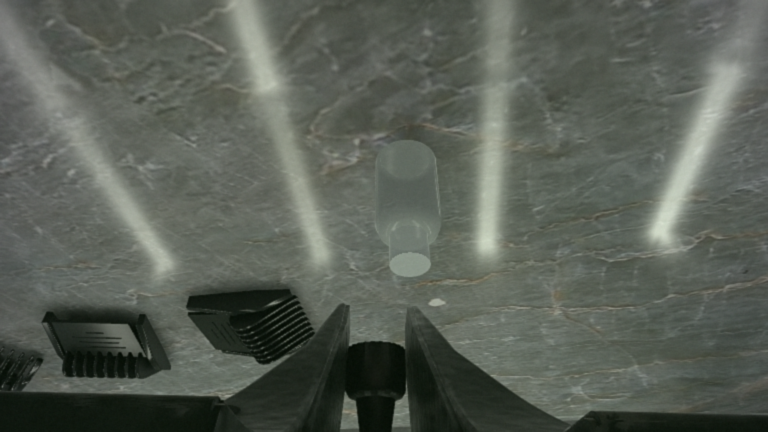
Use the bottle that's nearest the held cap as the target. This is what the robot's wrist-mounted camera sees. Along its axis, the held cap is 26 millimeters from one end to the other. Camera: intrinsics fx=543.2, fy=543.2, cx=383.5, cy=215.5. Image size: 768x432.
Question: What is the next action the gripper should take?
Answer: Swing the held cap's back end 11 degrees to the near side, pivoting on its leading end. Shift the held cap 9.5 mm right and 5.0 mm to the near side. Then push it straight on.
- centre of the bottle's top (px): [409, 265]
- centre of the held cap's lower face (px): [375, 349]
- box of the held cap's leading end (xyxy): [346, 340, 405, 357]
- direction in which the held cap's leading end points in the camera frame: [0.00, -0.86, 0.50]
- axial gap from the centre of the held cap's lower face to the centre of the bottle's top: 23.4 mm
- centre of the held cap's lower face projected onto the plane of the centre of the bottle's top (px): [376, 275]
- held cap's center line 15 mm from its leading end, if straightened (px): [375, 406]
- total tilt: 11 degrees
